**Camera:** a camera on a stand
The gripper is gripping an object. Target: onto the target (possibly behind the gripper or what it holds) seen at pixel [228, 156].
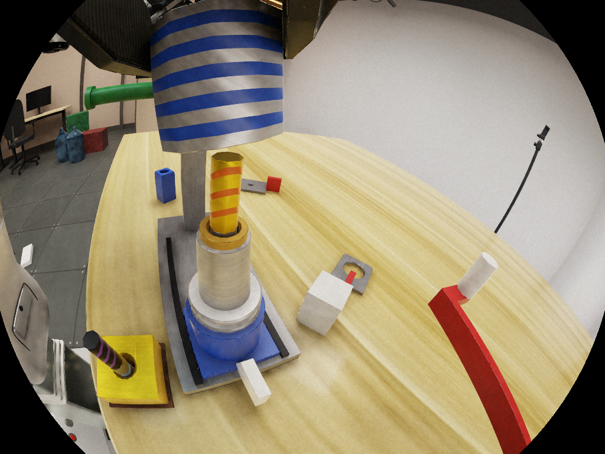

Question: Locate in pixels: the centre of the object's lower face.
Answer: [222, 134]
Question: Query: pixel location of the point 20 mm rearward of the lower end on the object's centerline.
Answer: [218, 82]
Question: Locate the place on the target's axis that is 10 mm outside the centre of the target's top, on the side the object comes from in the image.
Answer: [231, 129]
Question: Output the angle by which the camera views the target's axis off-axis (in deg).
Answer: 72 degrees
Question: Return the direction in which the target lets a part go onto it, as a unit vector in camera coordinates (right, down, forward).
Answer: [-0.23, 0.80, 0.55]
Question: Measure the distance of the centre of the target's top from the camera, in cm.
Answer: 8.1 cm
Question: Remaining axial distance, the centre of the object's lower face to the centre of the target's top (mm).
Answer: 6.7 mm
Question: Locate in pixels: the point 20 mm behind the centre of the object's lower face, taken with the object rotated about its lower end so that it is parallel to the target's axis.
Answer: [230, 82]
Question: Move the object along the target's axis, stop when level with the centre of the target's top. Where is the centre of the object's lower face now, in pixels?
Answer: [221, 150]
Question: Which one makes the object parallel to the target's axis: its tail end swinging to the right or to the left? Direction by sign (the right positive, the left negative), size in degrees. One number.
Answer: 12
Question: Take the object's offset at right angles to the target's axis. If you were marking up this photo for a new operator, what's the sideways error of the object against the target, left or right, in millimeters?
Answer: Left, 2.8 mm
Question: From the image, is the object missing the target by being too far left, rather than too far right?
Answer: Yes
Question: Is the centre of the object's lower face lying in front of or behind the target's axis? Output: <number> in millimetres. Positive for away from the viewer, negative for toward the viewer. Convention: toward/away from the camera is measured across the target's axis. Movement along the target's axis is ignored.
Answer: 6.3
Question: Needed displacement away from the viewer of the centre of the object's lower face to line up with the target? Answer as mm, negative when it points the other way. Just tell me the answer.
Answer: -6.3
